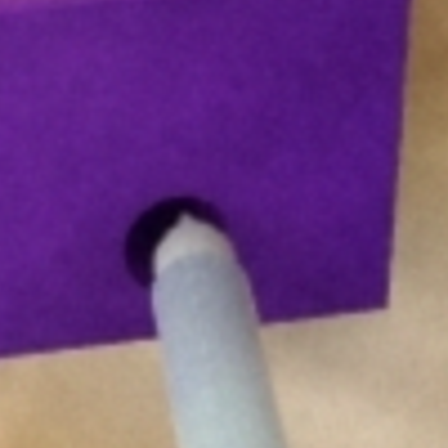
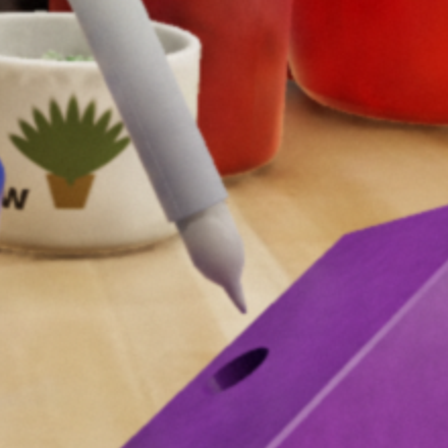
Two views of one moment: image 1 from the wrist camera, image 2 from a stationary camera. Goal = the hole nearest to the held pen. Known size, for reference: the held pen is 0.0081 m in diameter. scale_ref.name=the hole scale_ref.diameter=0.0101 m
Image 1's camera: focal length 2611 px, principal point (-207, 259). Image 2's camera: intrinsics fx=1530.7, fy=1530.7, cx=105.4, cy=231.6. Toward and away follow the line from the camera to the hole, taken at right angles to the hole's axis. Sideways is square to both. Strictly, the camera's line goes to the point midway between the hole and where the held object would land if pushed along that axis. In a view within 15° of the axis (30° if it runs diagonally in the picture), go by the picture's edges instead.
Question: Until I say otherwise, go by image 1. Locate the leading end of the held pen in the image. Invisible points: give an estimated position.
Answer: (184, 216)
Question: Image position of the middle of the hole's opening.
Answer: (176, 245)
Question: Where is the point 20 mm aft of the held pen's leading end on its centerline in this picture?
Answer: (208, 330)
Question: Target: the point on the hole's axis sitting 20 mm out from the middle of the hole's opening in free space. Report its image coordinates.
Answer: (245, 356)
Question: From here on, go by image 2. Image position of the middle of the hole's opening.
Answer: (235, 371)
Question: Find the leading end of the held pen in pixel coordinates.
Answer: (244, 313)
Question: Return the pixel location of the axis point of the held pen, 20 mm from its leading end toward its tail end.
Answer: (178, 165)
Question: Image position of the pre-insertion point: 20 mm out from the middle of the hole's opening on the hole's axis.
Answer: (148, 243)
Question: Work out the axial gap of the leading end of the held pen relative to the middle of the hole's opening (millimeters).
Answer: 6.9 mm
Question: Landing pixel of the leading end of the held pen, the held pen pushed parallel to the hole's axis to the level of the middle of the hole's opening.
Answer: (274, 357)
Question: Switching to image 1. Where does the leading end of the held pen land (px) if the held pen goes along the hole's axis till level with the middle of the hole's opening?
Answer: (162, 180)
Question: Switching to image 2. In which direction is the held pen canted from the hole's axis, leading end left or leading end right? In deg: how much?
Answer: Left, 10°
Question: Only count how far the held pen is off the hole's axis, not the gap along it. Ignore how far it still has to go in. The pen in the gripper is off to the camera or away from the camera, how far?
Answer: To the camera, 4.9 mm.
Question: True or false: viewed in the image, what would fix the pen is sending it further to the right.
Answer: False
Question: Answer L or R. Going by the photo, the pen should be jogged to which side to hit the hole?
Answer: L
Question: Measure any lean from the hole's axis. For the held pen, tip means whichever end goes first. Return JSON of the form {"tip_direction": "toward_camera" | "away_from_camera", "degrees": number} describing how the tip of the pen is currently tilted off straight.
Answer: {"tip_direction": "toward_camera", "degrees": 6}
